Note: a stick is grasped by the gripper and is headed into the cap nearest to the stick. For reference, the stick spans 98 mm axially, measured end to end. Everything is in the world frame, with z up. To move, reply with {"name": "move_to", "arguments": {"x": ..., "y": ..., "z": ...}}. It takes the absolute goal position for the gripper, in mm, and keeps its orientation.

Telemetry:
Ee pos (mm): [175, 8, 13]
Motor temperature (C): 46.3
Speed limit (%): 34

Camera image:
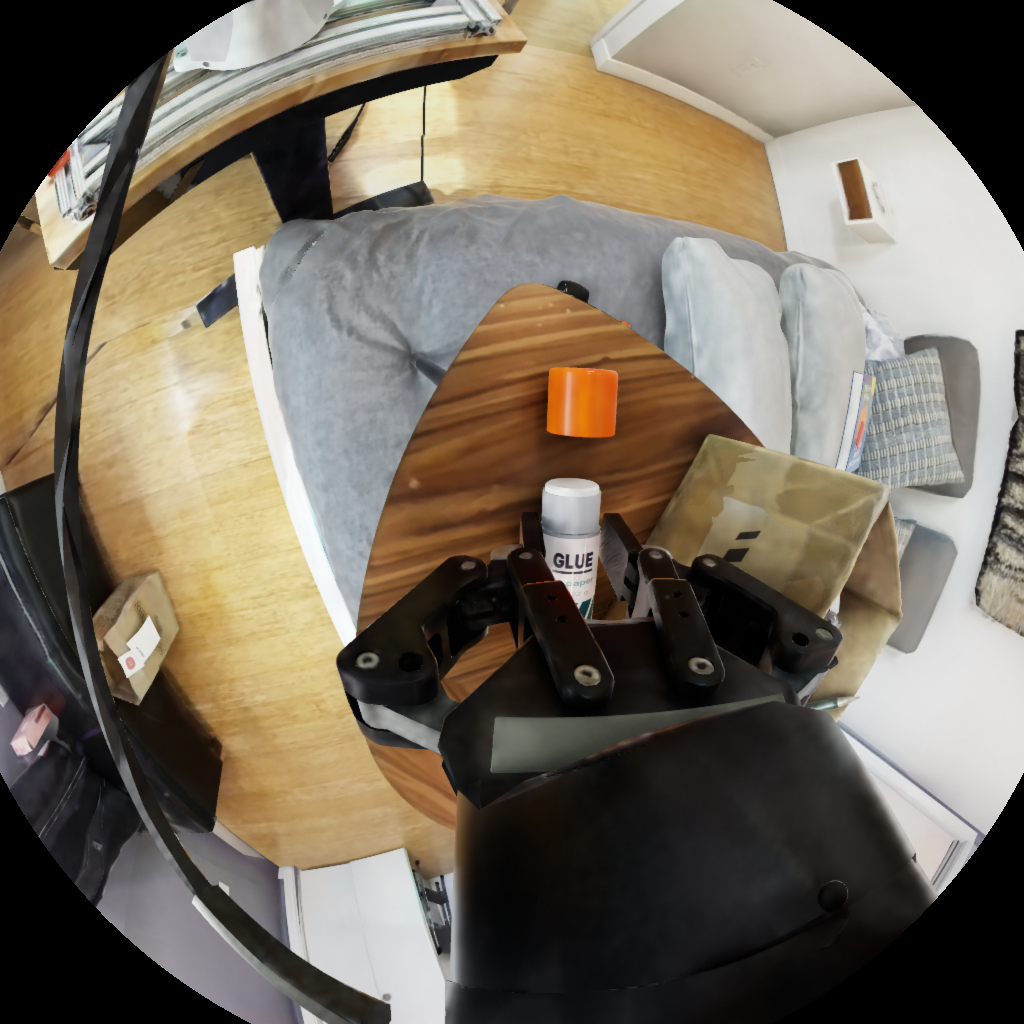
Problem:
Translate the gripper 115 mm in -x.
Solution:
{"name": "move_to", "arguments": {"x": 60, "y": 8, "z": 13}}
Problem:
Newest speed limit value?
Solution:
34%
